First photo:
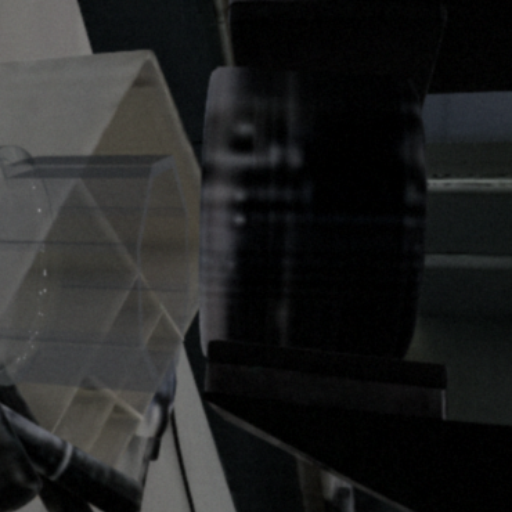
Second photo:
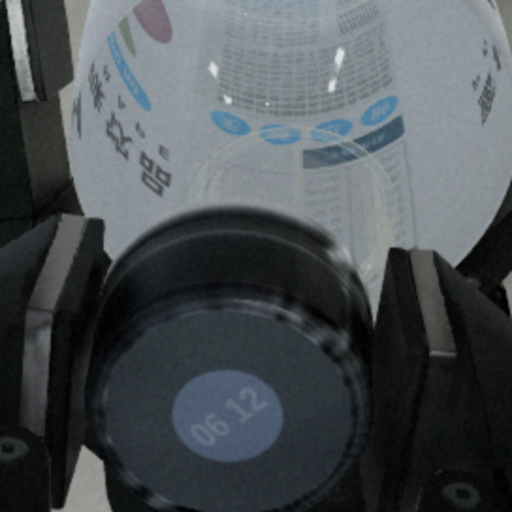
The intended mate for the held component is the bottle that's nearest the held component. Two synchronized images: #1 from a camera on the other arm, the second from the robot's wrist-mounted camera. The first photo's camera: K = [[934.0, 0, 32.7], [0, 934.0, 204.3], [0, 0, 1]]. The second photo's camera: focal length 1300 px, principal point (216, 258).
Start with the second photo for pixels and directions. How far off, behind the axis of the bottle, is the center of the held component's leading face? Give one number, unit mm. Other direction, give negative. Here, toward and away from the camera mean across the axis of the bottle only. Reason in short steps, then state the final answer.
The second photo: leading end at (235, 319), bottle at (291, 303)
The first photo: leading end at (210, 213), bottle at (166, 270)
Let g be the gap along the axis, d the offset away from the second photo's camera, and s the offset to the right in the second photo
s ≈ -6.5 mm
In the second photo it looks 1.9 mm out along the axis: 0.59 g + 0.81 d + 0.03 s = 1.9
In the first photo it looks 4.7 mm out along the axis: 0.98 g - 0.22 d - 0.03 s = 4.7
Solving: g = 4.4 mm, d = -0.7 mm
Final answer: -0.7
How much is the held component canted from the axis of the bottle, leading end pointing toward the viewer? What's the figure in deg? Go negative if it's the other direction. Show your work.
If it were straight, the held component would be seen about 37° from end-on
It's seen about 30° from end-on
Its rear end leans 37 - 30 = 7° toward the viewer, so its leading end points away from the viewer
Final answer: -7
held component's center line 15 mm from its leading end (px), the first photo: (354, 218)
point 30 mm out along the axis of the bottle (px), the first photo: (466, 279)
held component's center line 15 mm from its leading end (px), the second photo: (230, 390)
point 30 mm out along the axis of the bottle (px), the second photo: (289, 478)
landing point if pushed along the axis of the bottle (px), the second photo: (236, 297)
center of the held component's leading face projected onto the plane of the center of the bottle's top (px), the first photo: (170, 213)
